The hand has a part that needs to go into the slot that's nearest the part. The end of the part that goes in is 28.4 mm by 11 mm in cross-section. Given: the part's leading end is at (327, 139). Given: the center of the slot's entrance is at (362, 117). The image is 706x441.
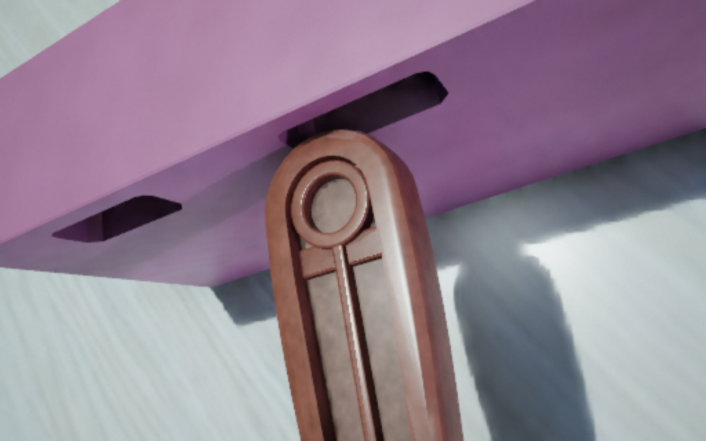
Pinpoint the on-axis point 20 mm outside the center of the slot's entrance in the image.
(385, 222)

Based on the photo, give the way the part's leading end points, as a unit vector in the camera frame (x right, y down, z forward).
[-0.17, -0.94, 0.30]

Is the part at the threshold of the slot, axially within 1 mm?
yes

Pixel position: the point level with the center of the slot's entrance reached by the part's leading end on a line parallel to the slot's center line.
(327, 138)

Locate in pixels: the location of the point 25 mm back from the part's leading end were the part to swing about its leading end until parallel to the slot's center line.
(353, 266)

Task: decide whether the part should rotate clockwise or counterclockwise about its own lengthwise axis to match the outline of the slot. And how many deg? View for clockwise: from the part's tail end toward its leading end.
0°

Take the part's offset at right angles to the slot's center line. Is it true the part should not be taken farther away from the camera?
Yes

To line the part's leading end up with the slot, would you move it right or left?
right

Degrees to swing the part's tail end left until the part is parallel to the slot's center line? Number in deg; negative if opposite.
-1

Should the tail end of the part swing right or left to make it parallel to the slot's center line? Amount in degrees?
1° right

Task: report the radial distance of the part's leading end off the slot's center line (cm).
0.9
